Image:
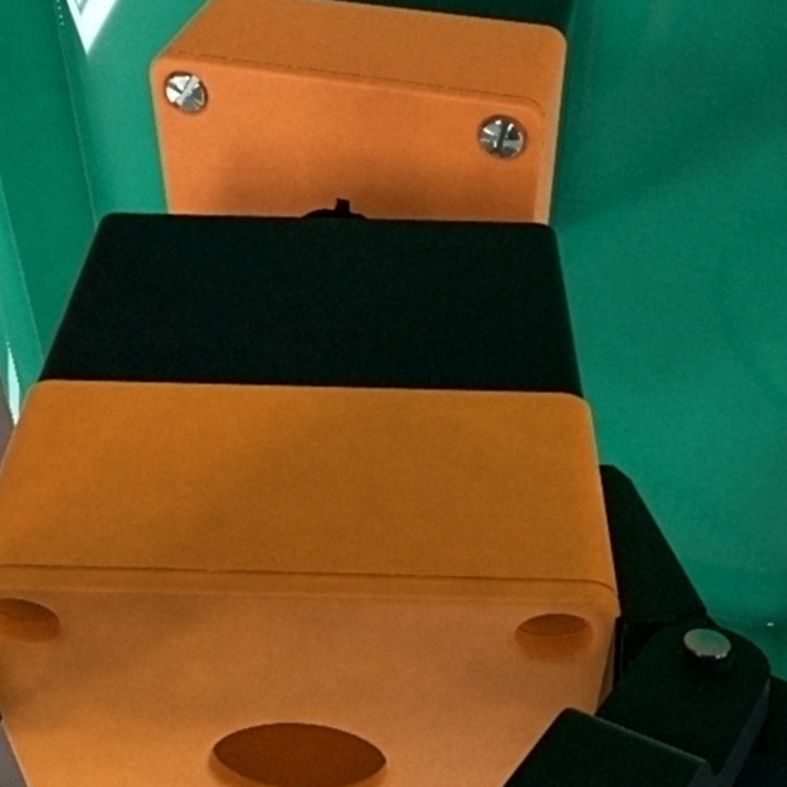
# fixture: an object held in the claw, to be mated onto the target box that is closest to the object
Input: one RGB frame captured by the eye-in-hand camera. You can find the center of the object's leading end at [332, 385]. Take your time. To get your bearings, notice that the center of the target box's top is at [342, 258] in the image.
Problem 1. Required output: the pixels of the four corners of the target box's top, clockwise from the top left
[143, 53], [546, 106], [515, 436], [188, 373]

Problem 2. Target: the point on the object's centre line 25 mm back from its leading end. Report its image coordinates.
[321, 506]

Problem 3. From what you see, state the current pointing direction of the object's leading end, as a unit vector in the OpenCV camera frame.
[0.02, -0.61, 0.79]

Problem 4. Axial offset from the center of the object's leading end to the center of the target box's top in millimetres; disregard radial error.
27.5 mm

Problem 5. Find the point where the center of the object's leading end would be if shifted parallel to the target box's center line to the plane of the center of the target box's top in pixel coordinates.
[374, 285]

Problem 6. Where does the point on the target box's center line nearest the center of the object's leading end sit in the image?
[296, 355]

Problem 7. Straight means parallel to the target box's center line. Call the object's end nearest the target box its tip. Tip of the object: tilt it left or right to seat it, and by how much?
Right by 13°

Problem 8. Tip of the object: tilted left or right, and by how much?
Left by 13°

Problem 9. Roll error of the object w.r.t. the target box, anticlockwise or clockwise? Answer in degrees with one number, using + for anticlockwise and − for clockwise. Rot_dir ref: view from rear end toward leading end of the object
-1

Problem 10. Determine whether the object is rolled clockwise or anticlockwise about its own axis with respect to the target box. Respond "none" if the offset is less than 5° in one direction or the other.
none

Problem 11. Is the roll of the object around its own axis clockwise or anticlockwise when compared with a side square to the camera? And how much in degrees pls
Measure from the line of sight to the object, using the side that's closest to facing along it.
Anticlockwise, 5°

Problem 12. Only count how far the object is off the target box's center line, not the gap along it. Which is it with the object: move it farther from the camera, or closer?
Move it closer to the camera, 3.1 mm.

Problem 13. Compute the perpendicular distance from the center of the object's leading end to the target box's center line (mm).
8.3 mm
